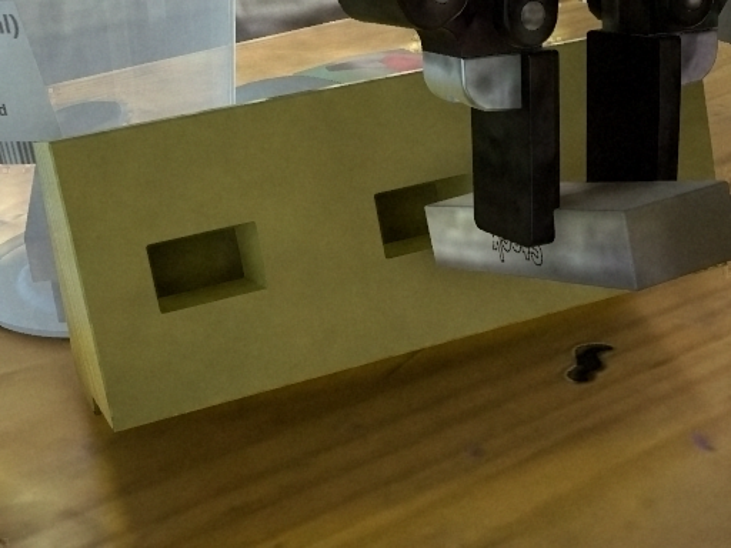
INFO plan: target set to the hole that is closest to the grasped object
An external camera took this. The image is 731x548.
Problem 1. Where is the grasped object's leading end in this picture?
(473, 223)

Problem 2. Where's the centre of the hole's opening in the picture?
(428, 215)

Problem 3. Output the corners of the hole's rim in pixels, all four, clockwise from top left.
(373, 194), (470, 172), (481, 236), (385, 259)

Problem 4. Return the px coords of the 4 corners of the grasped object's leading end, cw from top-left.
(423, 205), (511, 181), (522, 241), (435, 267)

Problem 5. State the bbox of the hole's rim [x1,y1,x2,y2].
[373, 172, 481, 259]

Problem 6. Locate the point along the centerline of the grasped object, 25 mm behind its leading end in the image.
(531, 226)

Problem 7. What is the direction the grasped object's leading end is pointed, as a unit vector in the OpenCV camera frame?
[-0.42, -0.07, 0.91]

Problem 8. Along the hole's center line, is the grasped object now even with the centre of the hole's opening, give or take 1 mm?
no

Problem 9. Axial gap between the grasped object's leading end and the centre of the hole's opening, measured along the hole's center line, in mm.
12.2 mm

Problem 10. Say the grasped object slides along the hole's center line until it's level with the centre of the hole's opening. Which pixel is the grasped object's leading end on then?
(453, 220)

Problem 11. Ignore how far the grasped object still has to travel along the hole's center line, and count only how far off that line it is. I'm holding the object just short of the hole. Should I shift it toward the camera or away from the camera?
I should shift it toward the camera.

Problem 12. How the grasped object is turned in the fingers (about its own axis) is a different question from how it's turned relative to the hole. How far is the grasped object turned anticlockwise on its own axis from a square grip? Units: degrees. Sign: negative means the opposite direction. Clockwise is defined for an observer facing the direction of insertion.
4.8

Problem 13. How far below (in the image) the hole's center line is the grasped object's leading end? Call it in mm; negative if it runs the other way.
0.4

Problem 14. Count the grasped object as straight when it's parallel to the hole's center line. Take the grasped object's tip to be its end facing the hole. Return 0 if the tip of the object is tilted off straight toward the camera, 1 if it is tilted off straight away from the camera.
0

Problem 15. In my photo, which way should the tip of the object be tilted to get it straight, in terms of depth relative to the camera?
Away from the camera
